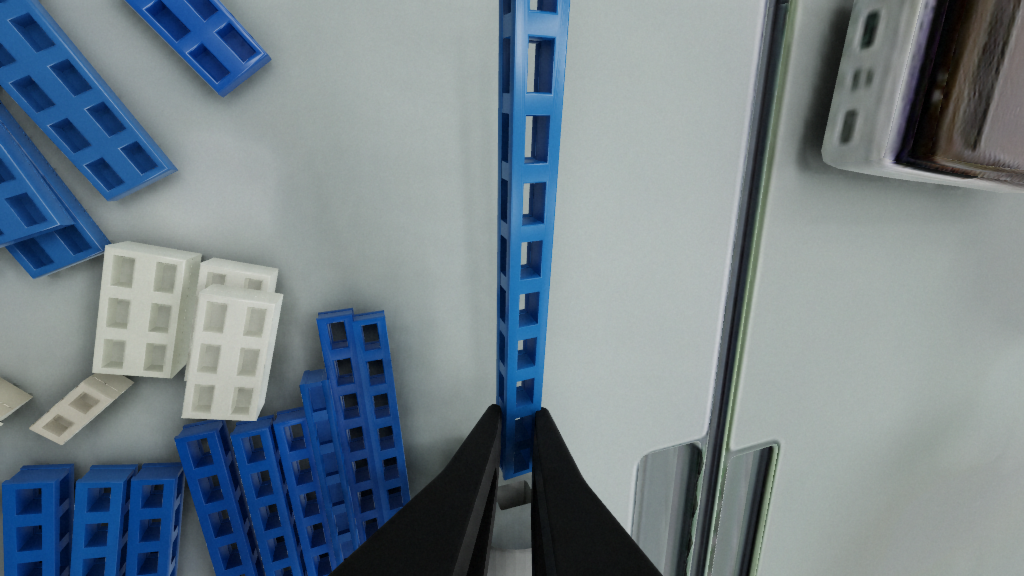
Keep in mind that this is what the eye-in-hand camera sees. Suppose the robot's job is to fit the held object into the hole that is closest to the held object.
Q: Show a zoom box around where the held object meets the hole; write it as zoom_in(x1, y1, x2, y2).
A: zoom_in(370, 300, 640, 570)
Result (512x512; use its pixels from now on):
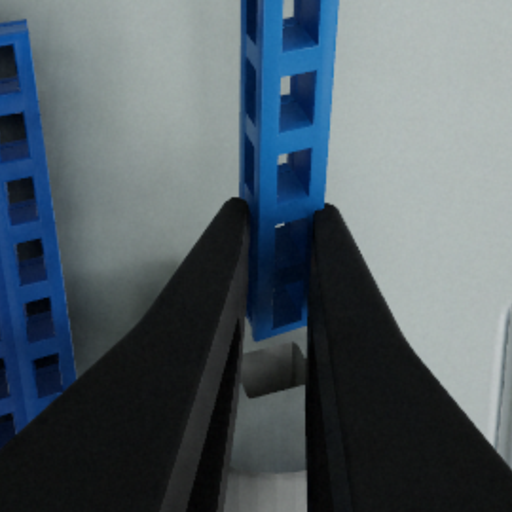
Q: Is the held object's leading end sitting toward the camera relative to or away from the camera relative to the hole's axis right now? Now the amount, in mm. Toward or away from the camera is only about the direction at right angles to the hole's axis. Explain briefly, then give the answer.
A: Leading end at [276, 312], hole at [273, 368]
Gap along the axis ≈ 12.4 mm
Pushed straight in, it lands at [274, 383]
Its miss has a component of 14.3 px toward the camera
Scale that way ≈ 4.79 px/mm
Offset = 14.3 / 4.79 = 3.0 mm
=> toward, 3.0 mm
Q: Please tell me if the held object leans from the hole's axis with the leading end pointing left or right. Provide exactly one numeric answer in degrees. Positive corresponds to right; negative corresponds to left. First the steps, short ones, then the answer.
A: Leading end at [276, 312]
30 mm back along its center line: [282, 153]
If it were straight, that would be at [281, 126]
The difference has a component of 1.9 px right
At about 7.33 px/mm, that's 1.9 / 7.33 = 0.3 mm
Its tail end leans asin(0.3 / 30) = 1° that way, so its leading end points left
=> -1
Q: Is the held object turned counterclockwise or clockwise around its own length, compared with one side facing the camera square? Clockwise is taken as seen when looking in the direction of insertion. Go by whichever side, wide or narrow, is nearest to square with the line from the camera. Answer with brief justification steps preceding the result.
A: Across its leading end, its midline runs from [245, 322] to [306, 303]
Square to the camera, that would run from [244, 311] to [309, 314]
So it's rolled about 24° counterclockwise
=> counterclockwise
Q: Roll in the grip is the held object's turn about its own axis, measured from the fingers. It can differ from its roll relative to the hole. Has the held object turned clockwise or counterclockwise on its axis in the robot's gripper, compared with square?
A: counterclockwise
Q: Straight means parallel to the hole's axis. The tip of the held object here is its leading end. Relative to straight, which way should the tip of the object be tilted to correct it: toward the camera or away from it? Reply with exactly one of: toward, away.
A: toward
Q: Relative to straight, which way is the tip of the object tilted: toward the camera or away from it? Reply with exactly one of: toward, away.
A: away
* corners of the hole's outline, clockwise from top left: [229, 356], [295, 340], [318, 381], [248, 399]
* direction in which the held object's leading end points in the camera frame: [-0.02, 0.90, 0.44]
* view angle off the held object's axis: 40°
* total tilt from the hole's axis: 13°
